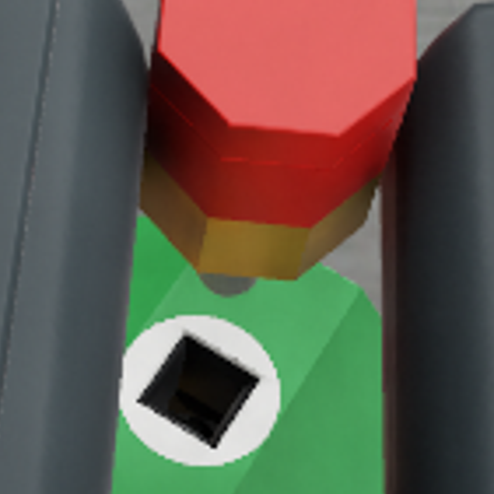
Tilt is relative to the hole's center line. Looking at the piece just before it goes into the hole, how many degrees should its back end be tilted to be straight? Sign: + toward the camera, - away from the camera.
-7°
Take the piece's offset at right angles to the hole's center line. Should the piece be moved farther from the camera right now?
No
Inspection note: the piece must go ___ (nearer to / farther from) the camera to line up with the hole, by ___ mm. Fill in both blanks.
Nearer to, 2.9 mm
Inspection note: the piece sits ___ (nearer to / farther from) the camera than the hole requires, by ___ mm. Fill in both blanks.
Farther from, 2.9 mm
